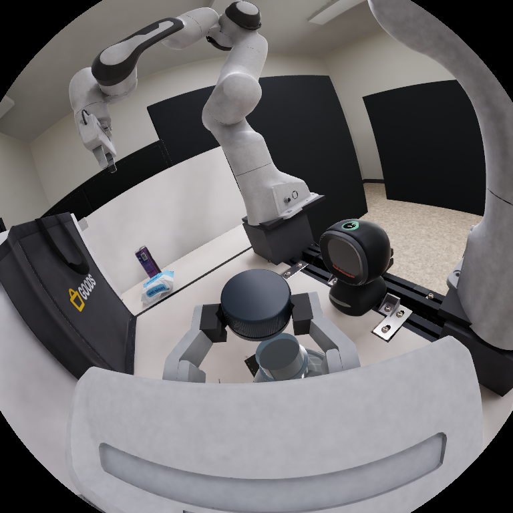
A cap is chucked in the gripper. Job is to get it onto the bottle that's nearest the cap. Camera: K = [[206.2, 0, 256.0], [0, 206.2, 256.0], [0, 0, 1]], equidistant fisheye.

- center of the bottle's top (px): (276, 350)
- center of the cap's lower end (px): (258, 312)
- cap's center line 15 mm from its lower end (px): (255, 296)
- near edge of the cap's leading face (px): (270, 339)
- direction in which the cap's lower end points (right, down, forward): [0.09, 0.78, 0.62]
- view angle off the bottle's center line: 38°
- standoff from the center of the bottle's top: 39 mm
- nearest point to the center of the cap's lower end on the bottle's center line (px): (257, 315)
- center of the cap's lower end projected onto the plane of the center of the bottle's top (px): (277, 348)
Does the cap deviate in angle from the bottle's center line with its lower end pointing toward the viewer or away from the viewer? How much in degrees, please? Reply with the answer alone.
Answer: away, 15°
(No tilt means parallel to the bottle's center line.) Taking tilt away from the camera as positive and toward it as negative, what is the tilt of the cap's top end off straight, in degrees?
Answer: -15°
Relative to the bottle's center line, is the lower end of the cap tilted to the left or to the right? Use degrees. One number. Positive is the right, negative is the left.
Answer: -11
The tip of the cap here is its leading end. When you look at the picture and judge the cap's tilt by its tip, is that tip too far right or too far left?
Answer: The tip is too far left.
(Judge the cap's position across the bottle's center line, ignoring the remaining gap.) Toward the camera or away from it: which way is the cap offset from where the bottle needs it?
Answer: Away
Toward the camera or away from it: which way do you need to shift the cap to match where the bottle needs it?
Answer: Toward
